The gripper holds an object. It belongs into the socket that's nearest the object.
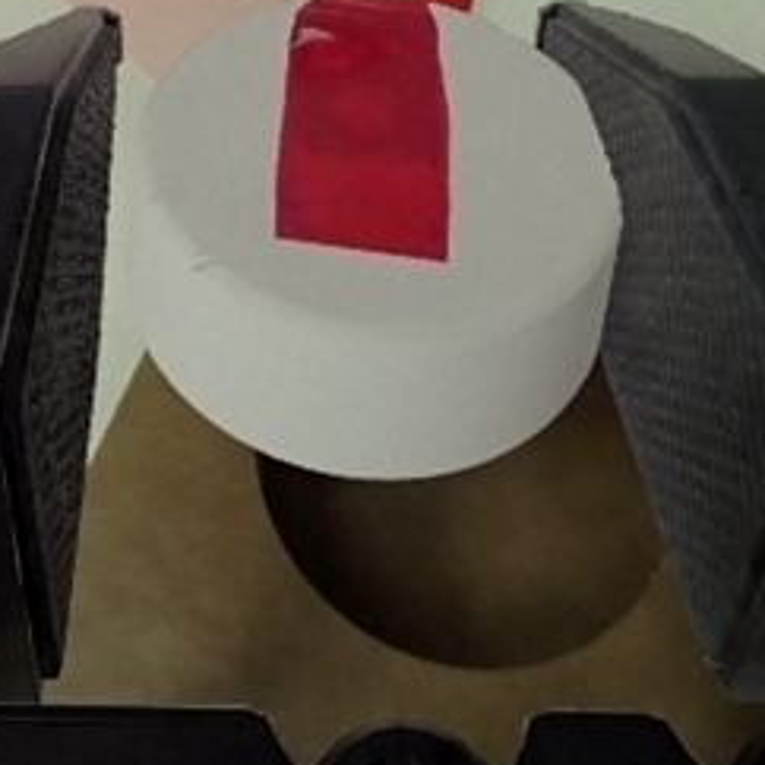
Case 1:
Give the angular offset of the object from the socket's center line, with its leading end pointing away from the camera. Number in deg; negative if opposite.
-12

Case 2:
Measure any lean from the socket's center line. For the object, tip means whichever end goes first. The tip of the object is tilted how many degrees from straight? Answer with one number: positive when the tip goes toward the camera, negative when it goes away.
+12°

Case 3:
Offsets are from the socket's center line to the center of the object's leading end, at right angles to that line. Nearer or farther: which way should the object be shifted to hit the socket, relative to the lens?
Nearer

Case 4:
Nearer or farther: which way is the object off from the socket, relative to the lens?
Farther

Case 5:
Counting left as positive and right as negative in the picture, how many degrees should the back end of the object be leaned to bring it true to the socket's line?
4°

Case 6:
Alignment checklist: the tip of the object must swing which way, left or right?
right

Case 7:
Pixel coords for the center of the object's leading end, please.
(362, 256)

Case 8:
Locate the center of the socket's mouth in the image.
(462, 428)

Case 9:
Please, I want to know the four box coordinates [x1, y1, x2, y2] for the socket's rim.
[254, 243, 682, 668]

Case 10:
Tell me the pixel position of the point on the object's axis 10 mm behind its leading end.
(372, 174)

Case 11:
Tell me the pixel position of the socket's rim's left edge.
(255, 404)

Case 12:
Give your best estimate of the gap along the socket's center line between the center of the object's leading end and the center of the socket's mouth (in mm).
26.9 mm

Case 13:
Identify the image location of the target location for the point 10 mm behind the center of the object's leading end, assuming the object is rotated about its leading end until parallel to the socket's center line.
(361, 194)

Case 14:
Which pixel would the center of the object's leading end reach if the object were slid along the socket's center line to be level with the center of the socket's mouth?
(365, 388)
